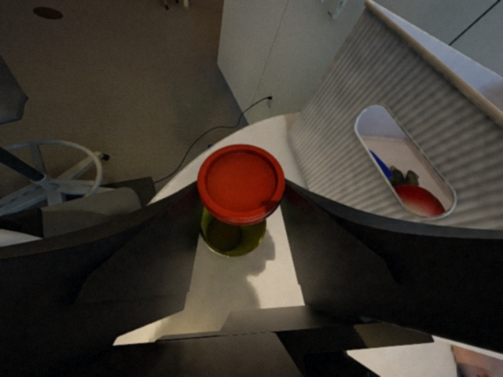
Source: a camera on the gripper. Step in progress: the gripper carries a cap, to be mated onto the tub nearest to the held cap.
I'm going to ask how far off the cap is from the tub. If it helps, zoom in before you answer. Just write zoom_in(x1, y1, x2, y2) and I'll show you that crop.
zoom_in(150, 100, 350, 300)
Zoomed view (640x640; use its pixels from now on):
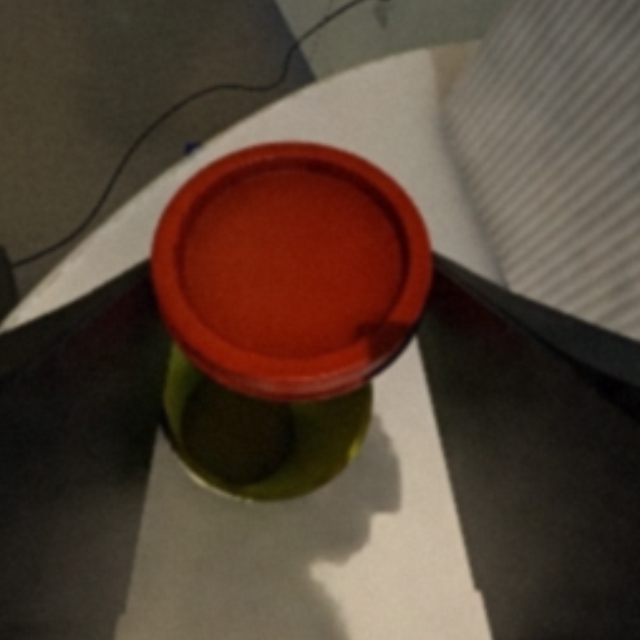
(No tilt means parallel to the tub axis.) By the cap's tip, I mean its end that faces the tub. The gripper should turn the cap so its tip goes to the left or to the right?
So the tip goes to the left.
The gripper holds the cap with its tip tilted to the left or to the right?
The tip is tilted to the right.
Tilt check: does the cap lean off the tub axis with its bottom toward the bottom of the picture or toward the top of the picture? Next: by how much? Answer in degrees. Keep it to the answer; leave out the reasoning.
0°
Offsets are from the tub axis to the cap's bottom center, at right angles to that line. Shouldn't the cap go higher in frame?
No
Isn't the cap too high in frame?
Yes
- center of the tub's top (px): [270, 381]
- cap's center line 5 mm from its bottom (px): [294, 256]
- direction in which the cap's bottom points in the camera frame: [-0.05, 0.47, 0.88]
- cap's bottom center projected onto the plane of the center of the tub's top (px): [271, 311]
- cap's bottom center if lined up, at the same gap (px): [296, 347]
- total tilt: 15°
